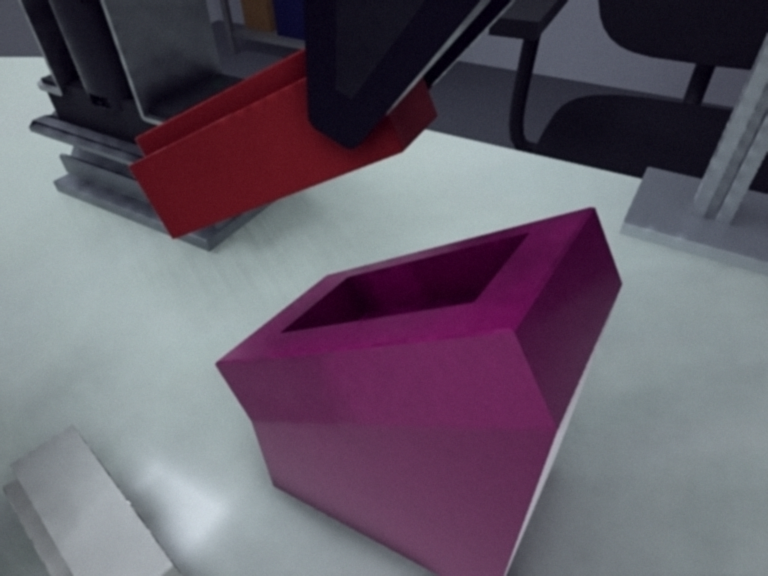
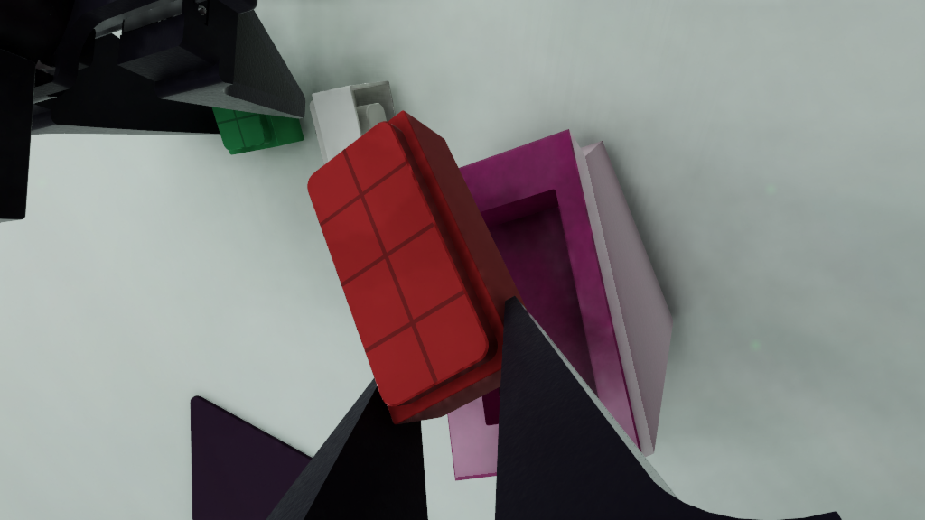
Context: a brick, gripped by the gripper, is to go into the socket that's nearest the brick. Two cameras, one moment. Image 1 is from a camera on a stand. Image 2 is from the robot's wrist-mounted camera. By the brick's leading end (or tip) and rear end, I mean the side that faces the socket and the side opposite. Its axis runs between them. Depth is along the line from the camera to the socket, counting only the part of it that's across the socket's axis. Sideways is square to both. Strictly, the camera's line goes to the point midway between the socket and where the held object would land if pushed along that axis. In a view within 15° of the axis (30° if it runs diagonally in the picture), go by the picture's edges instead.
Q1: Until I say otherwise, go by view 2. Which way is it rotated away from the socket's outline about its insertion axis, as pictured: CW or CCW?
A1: CCW

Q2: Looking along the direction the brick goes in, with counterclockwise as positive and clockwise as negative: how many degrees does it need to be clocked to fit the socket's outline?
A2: -15°

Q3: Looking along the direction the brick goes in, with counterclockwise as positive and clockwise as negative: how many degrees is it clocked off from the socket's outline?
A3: 15°

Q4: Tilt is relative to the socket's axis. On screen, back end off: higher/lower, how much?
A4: Lower, 5°

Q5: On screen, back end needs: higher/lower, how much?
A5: Higher, 5°

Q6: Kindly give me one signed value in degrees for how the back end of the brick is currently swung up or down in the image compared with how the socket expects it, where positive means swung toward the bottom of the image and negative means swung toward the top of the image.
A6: +5°

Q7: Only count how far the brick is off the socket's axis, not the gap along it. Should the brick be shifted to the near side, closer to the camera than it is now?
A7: Yes
